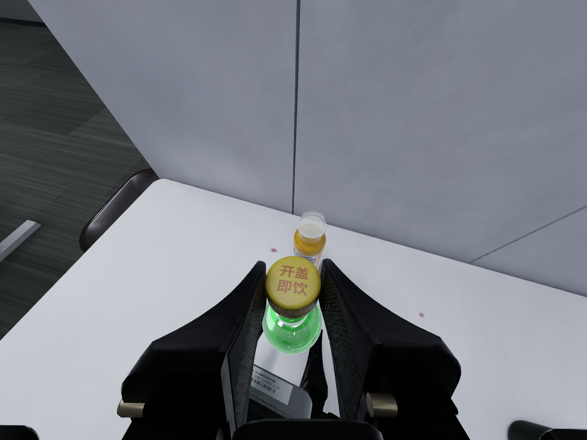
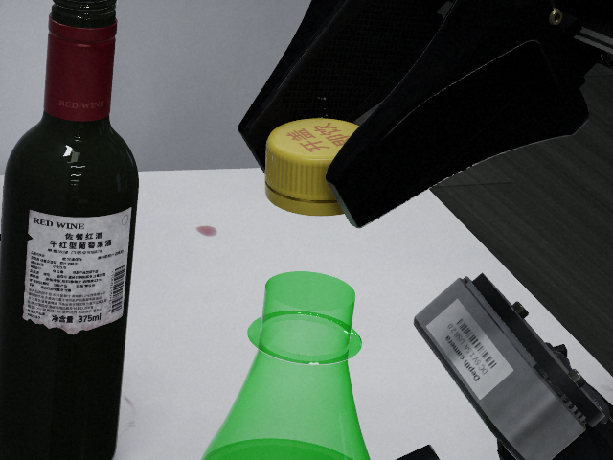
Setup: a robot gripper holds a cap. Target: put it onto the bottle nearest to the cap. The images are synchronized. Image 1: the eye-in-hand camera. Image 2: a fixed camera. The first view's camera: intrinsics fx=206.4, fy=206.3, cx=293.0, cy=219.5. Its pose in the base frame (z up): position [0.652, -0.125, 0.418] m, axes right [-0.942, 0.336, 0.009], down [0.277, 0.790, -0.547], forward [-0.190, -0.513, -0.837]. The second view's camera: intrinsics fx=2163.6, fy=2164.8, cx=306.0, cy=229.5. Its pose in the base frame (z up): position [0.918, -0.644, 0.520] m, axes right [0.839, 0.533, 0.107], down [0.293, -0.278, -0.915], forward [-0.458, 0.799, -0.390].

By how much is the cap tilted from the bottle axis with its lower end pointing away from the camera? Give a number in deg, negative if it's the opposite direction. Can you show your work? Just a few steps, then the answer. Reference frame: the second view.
Lower end at x=319, y=192
10 mm back along its center line: x=320, y=159
If it were straight, that would be at x=323, y=159
The difference has a component of 0.8 px toward the camera
At about 1.29 px/mm, that's 0.8 / 1.29 = 0.6 mm
Its tail end leans asin(0.6 / 10) = 3° that way, so its lower end points away from the camera
Answer: 3
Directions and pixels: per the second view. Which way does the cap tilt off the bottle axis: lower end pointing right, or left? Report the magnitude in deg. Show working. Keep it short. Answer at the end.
Lower end at x=319, y=192
10 mm back along its center line: x=320, y=159
If it were straight, that would be at x=323, y=159
The difference has a component of 3.3 px left
At about 3.59 px/mm, that's 3.3 / 3.59 = 0.9 mm
Its tail end leans asin(0.9 / 10) = 5° that way, so its lower end points right
Answer: Right, 5°
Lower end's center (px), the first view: x=292, y=291
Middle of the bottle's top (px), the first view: x=291, y=302
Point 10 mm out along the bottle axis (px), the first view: x=291, y=299
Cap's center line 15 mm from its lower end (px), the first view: x=293, y=280
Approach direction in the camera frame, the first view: [-0.01, 0.55, 0.84]
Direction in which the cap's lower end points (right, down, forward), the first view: [-0.02, 0.64, 0.77]
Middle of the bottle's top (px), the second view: x=310, y=290
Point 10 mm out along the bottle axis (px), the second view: x=314, y=258
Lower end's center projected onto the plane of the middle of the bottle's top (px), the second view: x=307, y=289
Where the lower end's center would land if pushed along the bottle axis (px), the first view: x=292, y=302
